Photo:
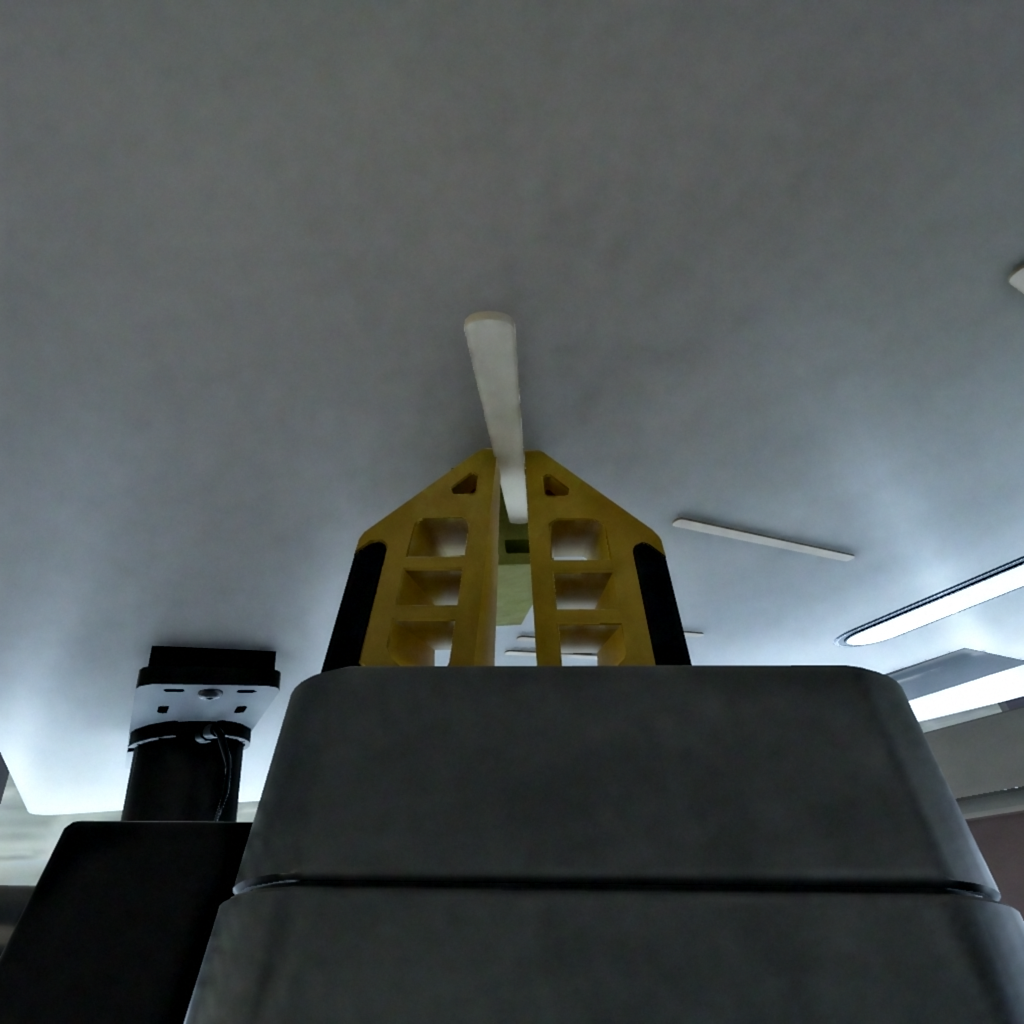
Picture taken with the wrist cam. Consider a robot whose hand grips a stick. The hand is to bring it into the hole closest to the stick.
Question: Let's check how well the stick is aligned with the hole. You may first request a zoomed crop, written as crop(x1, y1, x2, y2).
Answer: crop(440, 440, 570, 570)
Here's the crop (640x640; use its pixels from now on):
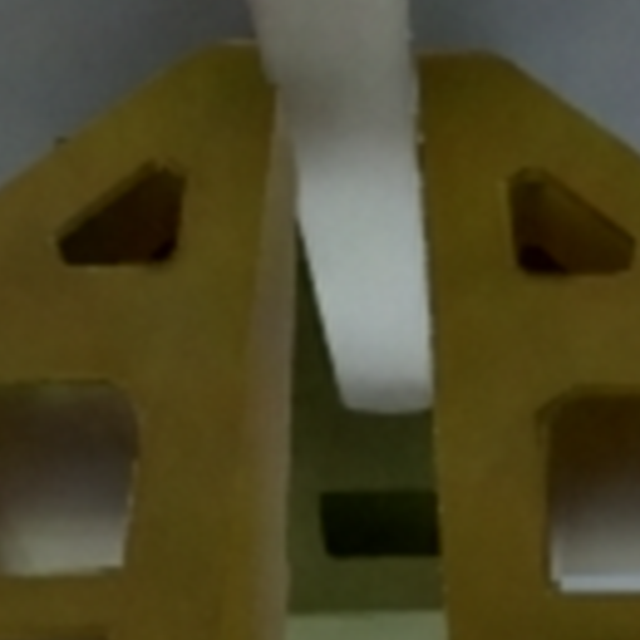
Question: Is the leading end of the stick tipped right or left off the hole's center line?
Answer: Right
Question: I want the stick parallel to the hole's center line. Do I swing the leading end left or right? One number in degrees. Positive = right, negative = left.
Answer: -5.0
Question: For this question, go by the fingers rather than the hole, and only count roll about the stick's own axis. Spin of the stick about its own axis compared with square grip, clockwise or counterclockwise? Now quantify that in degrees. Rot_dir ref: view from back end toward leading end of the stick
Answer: 0.7 degrees clockwise
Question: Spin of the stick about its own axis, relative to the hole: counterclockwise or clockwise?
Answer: Clockwise
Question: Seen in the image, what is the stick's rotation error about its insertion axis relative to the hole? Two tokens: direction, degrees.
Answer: clockwise 6.6
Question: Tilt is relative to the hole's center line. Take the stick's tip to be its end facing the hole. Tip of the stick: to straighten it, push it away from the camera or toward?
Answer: Toward
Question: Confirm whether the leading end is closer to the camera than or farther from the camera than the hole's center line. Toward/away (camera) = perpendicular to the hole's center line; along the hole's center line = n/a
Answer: Farther
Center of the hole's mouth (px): (394, 523)
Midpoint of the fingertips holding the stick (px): (346, 88)
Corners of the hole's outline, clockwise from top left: (315, 491), (460, 488), (472, 556), (326, 559)
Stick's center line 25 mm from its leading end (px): (378, 332)
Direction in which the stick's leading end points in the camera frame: [0.04, 0.20, 0.98]
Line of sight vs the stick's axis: 10.5 degrees
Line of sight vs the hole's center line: 32.6 degrees
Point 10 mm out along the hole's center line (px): (425, 451)
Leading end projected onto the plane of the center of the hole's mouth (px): (380, 424)
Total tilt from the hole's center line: 26.2 degrees
